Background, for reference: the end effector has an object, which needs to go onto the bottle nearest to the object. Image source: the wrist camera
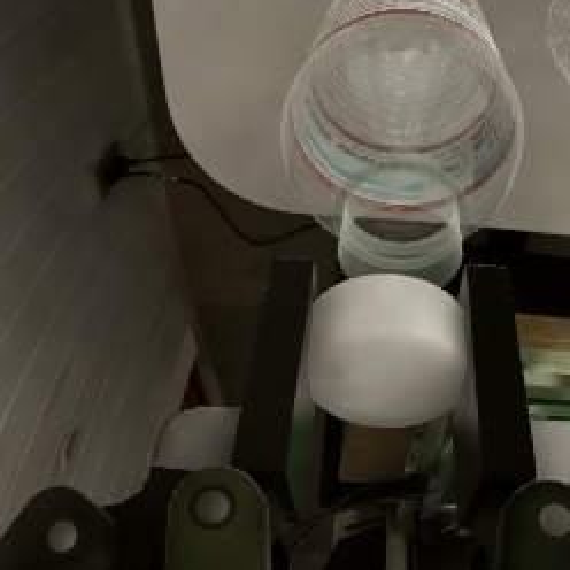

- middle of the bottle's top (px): [400, 220]
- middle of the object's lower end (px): [386, 333]
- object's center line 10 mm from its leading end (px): [385, 380]
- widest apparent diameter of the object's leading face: 161 px
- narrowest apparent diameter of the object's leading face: 106 px
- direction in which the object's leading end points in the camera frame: [0.00, -0.75, 0.67]
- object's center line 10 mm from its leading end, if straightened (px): [384, 380]
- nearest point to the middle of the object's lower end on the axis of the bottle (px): [397, 326]
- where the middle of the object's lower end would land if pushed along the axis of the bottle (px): [391, 227]
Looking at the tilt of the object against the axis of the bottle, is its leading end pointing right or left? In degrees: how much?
1 degree left
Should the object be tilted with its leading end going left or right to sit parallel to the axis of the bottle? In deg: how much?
1 degree right
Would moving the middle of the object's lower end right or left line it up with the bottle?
right
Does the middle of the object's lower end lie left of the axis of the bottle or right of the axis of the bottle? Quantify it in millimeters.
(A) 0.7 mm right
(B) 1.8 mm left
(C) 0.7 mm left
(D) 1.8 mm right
B
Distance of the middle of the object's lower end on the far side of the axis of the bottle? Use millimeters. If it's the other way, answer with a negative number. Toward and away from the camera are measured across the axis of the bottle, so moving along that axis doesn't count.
1.9
